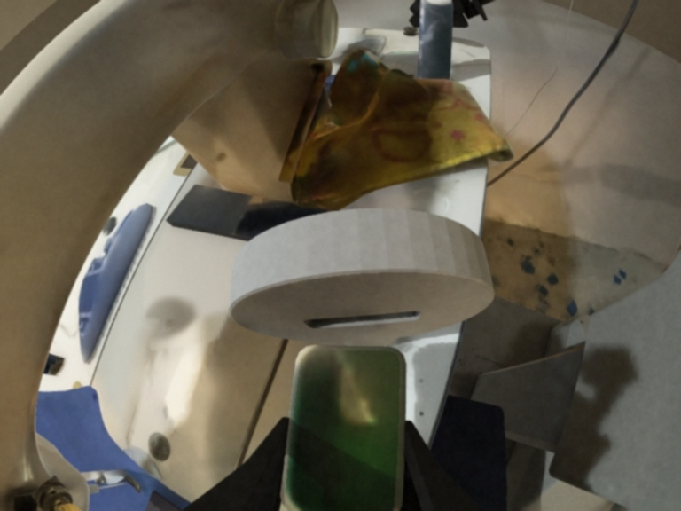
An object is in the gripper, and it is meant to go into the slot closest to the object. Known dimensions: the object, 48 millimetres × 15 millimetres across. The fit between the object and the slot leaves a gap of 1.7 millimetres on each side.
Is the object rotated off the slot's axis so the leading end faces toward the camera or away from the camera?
away

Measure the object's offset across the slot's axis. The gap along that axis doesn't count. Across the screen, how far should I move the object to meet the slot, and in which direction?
5.4 mm to the right

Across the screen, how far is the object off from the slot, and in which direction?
5.4 mm to the left

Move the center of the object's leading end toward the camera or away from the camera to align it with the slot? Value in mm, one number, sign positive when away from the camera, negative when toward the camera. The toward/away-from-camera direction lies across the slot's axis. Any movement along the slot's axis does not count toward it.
-4.4

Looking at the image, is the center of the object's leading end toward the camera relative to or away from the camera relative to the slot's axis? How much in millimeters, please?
away, 4.4 mm

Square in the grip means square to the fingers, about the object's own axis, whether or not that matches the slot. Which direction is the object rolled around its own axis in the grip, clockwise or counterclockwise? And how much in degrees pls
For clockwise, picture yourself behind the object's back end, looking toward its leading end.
counterclockwise, 7°

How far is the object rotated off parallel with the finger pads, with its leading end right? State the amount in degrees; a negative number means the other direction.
0

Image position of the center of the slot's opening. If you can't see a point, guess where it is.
(362, 320)

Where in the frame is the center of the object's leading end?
(352, 348)

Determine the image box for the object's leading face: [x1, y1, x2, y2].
[304, 342, 398, 353]

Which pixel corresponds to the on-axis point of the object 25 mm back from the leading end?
(348, 403)

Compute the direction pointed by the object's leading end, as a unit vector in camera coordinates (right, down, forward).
[0.07, -0.83, 0.56]

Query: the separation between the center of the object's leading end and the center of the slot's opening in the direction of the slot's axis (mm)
11.7 mm

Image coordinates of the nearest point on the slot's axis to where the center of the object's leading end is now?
(364, 346)

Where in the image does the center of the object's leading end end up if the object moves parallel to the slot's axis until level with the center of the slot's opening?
(350, 323)

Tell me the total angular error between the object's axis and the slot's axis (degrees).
11°
